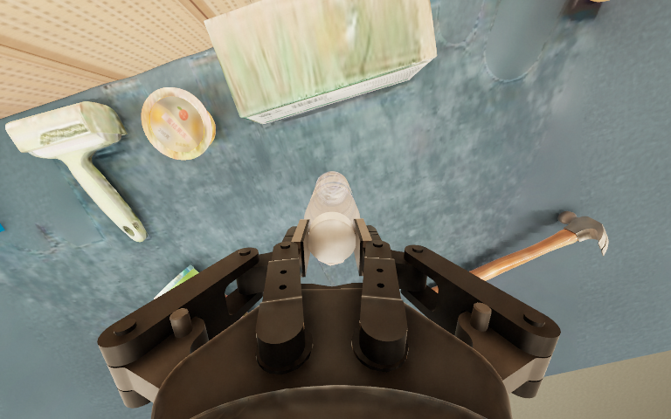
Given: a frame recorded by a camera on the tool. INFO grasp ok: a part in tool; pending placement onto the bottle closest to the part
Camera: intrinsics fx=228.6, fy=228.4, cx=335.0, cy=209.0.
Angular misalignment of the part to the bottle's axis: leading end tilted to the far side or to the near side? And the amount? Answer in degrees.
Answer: 3.3 degrees to the near side
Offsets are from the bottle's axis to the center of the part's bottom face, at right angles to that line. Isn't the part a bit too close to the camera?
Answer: Yes
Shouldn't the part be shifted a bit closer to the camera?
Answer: No
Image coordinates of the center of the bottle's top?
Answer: (332, 250)
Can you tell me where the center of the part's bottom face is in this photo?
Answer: (331, 232)
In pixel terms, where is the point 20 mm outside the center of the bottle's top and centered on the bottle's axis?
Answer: (331, 264)
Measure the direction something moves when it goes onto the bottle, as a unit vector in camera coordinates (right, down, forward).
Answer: [-0.01, -0.28, 0.96]
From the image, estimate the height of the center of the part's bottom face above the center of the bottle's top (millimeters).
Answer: 2.4
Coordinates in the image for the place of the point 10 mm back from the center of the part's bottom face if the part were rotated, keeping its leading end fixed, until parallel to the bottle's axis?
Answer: (331, 238)
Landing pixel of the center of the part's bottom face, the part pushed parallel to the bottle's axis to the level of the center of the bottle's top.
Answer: (331, 231)
